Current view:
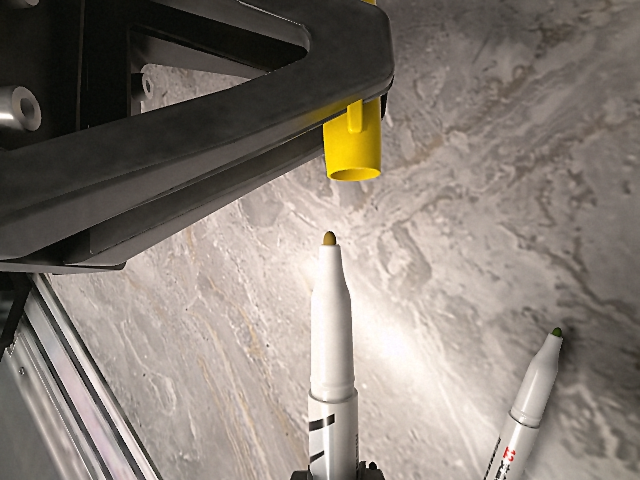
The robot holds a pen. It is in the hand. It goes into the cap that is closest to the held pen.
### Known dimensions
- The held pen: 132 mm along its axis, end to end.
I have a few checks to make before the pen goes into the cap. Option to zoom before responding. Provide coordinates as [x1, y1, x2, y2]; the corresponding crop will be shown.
[180, 70, 450, 340]
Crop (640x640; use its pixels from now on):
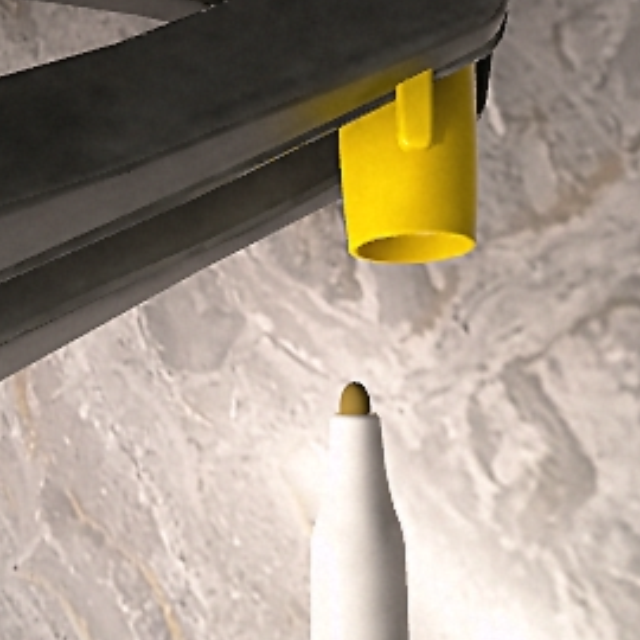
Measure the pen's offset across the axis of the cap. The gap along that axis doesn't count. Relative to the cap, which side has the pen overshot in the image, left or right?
Left
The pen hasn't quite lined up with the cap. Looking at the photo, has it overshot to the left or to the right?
It has overshot to the left.
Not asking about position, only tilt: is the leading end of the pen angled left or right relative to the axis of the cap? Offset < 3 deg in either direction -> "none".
none
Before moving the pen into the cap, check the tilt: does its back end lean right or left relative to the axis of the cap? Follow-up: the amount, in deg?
1 deg left
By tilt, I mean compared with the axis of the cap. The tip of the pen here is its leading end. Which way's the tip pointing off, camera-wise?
Toward the camera.
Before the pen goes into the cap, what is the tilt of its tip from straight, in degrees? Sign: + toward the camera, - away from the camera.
+11°
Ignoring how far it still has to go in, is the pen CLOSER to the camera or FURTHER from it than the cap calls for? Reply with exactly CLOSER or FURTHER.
CLOSER
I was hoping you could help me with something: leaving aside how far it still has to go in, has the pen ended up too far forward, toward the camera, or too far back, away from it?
forward
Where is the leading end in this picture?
(354, 381)
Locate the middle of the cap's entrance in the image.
(412, 249)
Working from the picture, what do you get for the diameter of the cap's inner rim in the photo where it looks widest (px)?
112
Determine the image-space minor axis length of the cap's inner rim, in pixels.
28
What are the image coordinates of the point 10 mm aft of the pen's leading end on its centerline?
(357, 501)
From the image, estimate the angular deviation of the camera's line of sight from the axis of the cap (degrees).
76
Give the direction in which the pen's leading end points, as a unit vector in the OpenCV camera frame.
[-0.02, -1.00, -0.10]
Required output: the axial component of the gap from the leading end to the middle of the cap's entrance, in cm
1.16
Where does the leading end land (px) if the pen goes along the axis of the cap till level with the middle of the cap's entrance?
(349, 242)
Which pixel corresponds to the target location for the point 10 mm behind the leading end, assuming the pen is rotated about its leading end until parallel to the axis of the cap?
(359, 504)
